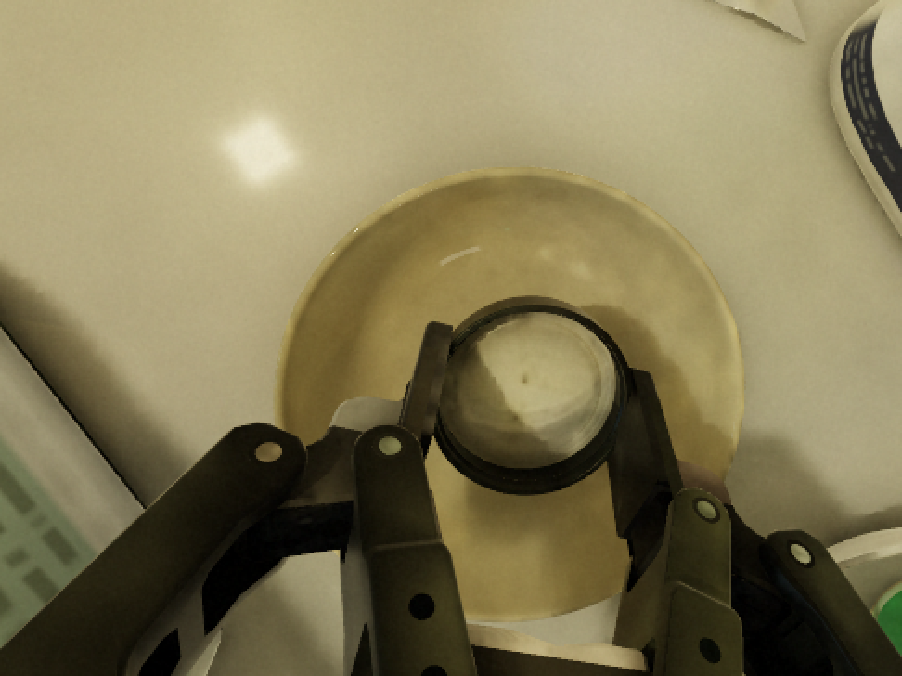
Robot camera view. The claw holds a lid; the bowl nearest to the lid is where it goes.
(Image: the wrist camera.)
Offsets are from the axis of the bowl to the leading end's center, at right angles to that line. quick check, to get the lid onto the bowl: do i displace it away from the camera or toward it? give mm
away from the camera, 13 mm
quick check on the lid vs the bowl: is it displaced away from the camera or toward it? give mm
toward the camera, 13 mm
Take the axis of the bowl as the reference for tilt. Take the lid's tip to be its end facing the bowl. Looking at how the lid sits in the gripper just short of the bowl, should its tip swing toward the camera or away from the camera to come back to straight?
Its tip should swing 4° away from the camera.
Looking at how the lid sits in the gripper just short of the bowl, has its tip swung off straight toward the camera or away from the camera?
Its tip has swung 4° toward the camera.
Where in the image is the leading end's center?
(527, 385)
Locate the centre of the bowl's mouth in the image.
(519, 410)
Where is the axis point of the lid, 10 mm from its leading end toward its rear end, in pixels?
(531, 400)
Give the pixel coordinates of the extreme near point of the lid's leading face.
(500, 297)
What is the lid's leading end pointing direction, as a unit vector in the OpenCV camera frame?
[-0.09, -0.24, 0.97]
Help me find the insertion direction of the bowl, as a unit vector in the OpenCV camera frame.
[-0.10, -0.16, 0.98]
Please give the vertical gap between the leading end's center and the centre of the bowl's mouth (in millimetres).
20 mm
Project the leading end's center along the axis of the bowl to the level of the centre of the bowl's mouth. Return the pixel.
(520, 367)
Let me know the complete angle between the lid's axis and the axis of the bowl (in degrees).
5 degrees
